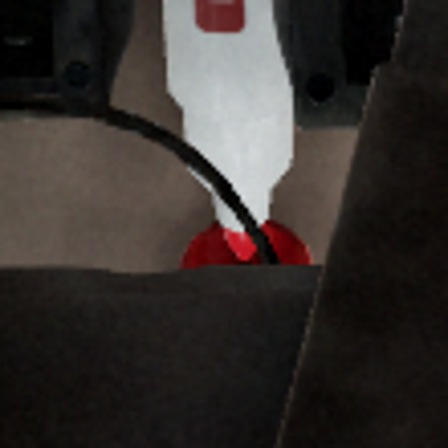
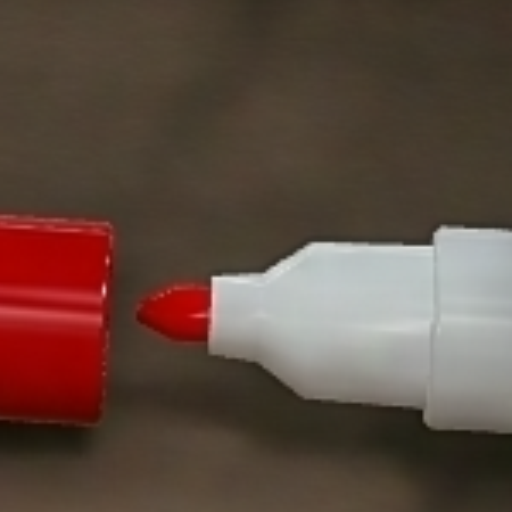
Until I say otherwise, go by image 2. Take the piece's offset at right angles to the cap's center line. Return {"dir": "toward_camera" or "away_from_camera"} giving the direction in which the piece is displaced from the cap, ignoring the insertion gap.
{"dir": "toward_camera"}

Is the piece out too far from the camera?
No

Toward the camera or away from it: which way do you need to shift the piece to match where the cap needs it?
Away

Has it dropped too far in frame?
No
